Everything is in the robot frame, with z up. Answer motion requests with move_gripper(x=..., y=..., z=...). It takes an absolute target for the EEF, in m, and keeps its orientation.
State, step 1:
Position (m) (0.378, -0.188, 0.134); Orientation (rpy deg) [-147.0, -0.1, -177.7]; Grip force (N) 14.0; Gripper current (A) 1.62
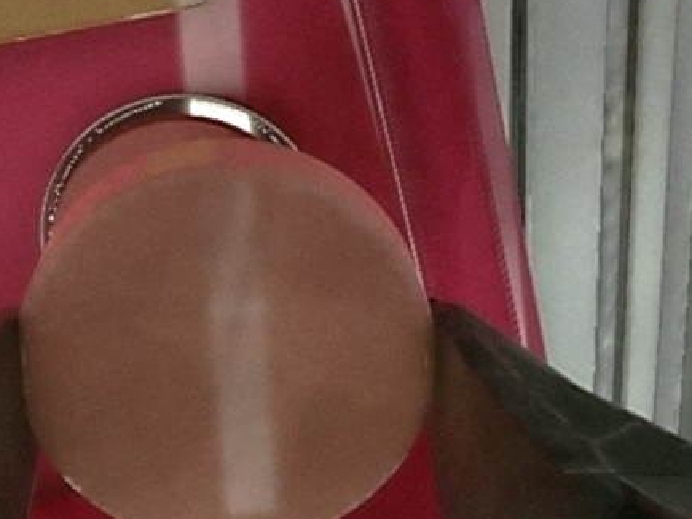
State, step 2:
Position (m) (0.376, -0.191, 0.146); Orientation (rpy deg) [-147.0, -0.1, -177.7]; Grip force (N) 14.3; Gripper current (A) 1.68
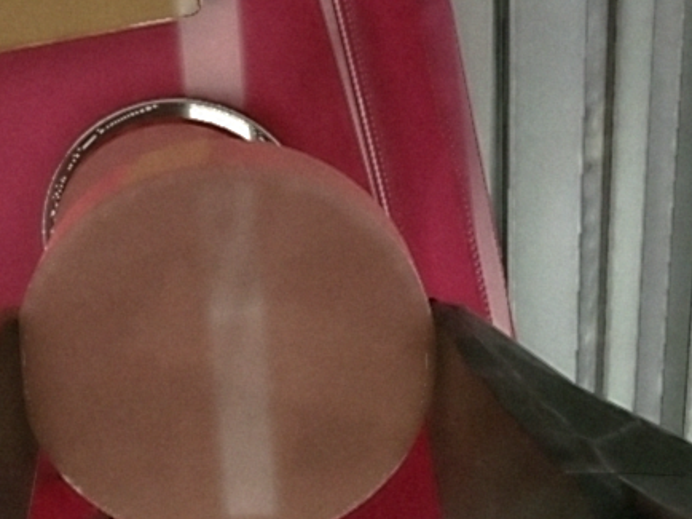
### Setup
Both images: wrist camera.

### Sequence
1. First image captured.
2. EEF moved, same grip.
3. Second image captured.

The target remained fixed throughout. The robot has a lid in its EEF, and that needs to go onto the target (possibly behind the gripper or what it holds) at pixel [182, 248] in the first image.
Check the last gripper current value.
1.68 A

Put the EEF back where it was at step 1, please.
move_gripper(x=0.378, y=-0.188, z=0.134)
